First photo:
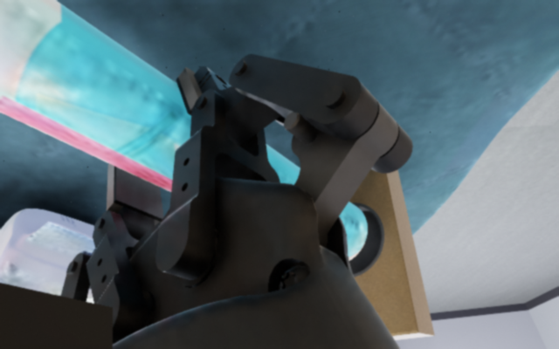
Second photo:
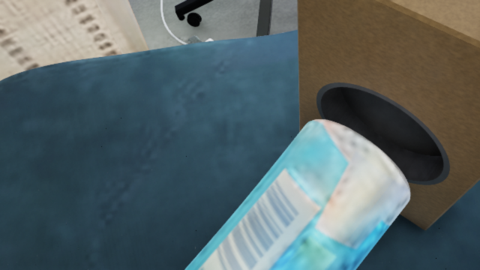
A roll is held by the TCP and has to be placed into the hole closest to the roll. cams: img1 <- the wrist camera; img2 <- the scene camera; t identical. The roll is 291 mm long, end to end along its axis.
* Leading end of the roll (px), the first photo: [339, 234]
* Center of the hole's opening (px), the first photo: [348, 239]
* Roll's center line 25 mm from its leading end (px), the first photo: [318, 222]
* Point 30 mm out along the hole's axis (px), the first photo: [322, 228]
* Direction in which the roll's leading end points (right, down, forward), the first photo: [0.65, 0.42, 0.63]
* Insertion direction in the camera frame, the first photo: [0.68, 0.36, 0.64]
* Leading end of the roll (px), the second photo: [358, 157]
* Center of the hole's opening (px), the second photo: [377, 136]
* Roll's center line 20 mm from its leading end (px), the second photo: [325, 197]
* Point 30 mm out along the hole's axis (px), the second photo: [332, 195]
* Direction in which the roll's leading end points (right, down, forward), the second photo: [0.66, -0.73, 0.20]
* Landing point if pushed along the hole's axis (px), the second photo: [375, 135]
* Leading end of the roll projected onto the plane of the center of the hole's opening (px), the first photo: [348, 238]
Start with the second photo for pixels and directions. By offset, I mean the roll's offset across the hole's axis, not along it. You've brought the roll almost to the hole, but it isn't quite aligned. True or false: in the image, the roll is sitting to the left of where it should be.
True
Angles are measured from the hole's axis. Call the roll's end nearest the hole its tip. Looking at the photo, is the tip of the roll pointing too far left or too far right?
It's pointing too far right.
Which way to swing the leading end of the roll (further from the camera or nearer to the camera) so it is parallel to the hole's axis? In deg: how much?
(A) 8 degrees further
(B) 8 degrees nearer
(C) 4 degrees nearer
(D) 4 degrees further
D
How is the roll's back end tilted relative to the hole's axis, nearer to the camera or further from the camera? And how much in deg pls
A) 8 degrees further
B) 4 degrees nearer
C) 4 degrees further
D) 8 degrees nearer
C
